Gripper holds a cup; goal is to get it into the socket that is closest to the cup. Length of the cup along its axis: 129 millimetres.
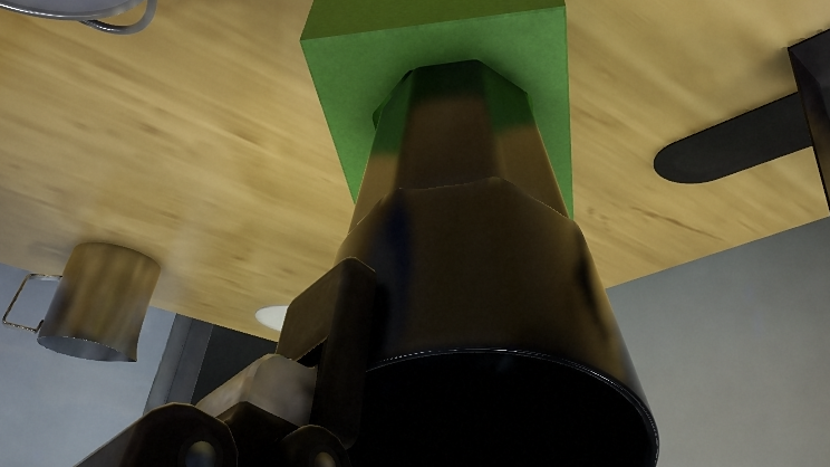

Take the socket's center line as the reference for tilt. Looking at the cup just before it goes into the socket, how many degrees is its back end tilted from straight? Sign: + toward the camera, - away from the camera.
+5°
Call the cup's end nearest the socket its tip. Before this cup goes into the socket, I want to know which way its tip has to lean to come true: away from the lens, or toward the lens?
Toward the lens
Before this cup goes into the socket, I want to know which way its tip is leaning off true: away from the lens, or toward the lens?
Away from the lens
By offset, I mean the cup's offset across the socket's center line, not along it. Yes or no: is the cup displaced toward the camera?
Yes
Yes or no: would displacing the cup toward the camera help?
No
